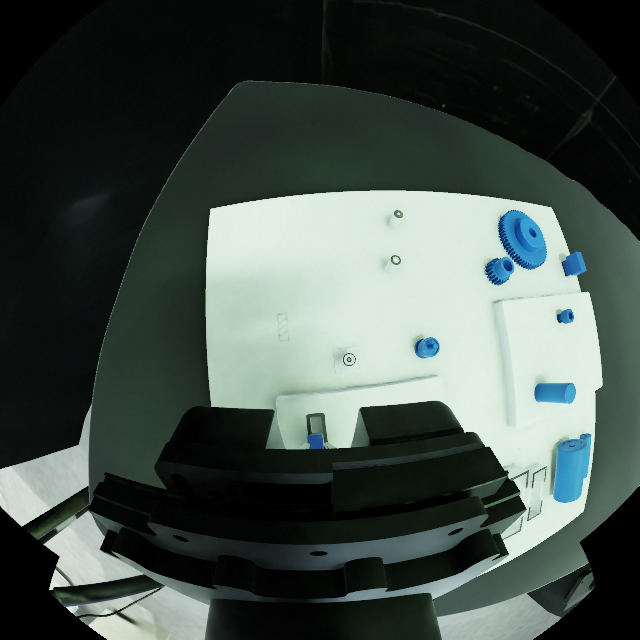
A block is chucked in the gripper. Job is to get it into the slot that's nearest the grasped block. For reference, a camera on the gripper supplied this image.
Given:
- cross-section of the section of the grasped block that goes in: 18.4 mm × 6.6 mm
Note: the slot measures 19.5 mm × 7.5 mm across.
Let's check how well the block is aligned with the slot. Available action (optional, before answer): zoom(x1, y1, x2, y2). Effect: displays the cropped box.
zoom(270, 390, 370, 490)
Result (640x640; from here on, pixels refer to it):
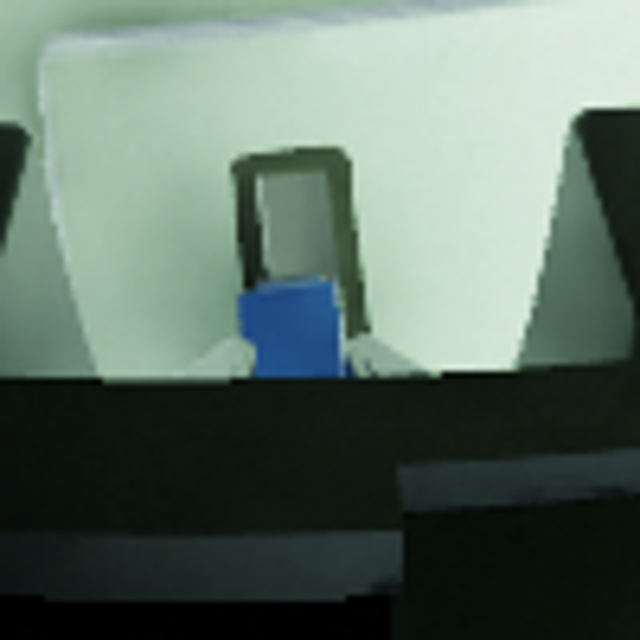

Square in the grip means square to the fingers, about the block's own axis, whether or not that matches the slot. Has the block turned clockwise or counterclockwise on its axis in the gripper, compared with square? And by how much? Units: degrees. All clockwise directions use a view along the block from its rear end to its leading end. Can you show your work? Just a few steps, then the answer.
Across its leading end, its midline runs from [271, 362] to [334, 353]
Square in the fingers, that would run from [271, 358] to [334, 357]
So it's rolled about 7° counterclockwise
Answer: 7° counterclockwise

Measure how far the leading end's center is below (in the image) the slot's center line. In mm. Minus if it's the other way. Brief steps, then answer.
Leading end at [302, 358], slot at [301, 263]
Gap along the axis ≈ 0.8 mm
Pushed straight in, it lands at [303, 356]
Its miss has a component of 93.0 px down in the image
Scale that way ≈ 9.07 px/mm
Offset = 93.0 / 9.07 = 10.3 mm
Answer: 10.3

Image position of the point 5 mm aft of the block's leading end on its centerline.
[303, 372]

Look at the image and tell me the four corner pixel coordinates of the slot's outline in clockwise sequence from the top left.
[254, 176], [327, 169], [347, 347], [275, 354]

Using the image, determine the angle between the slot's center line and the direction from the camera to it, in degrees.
13

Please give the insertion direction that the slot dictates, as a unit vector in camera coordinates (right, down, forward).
[0.00, 0.19, 0.98]

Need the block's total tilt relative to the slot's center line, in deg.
1
